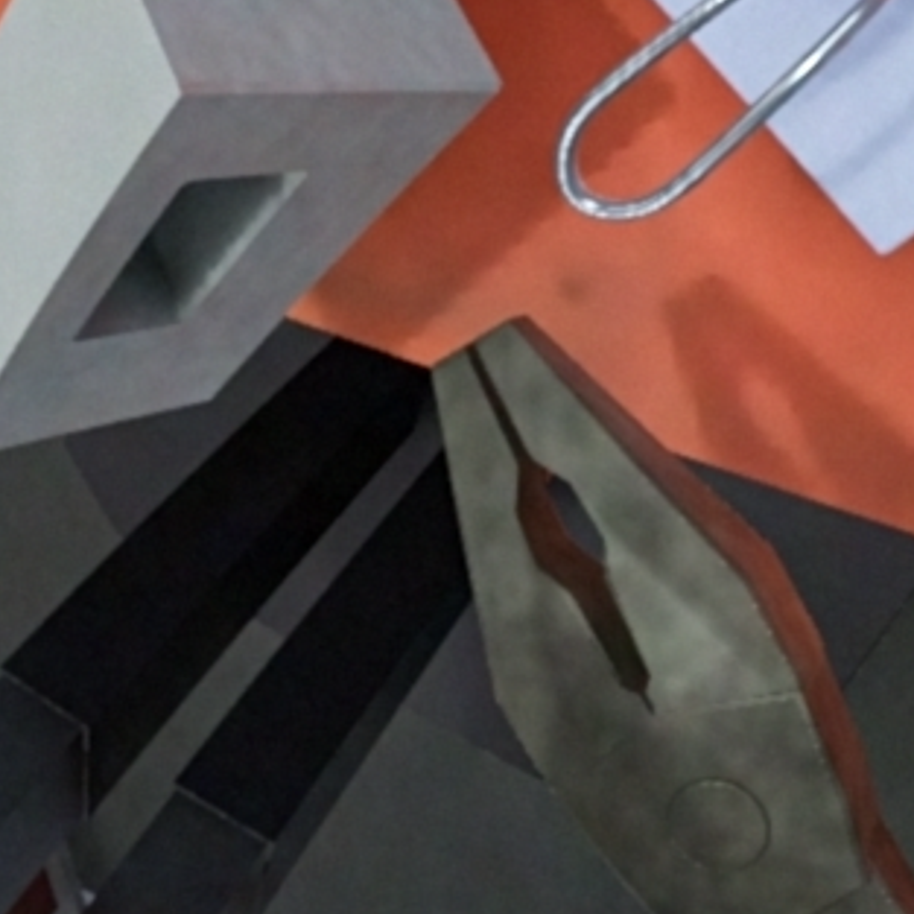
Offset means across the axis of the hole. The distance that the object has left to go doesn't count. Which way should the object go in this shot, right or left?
It should go left.
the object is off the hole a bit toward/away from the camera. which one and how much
away, 7 mm
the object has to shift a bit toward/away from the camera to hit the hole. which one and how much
toward, 7 mm
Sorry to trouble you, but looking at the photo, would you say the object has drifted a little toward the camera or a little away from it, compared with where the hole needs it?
away
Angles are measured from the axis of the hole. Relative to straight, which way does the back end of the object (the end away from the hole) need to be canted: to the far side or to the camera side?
Camera side
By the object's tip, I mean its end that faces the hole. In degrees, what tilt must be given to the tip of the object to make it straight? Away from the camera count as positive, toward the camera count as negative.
+10°
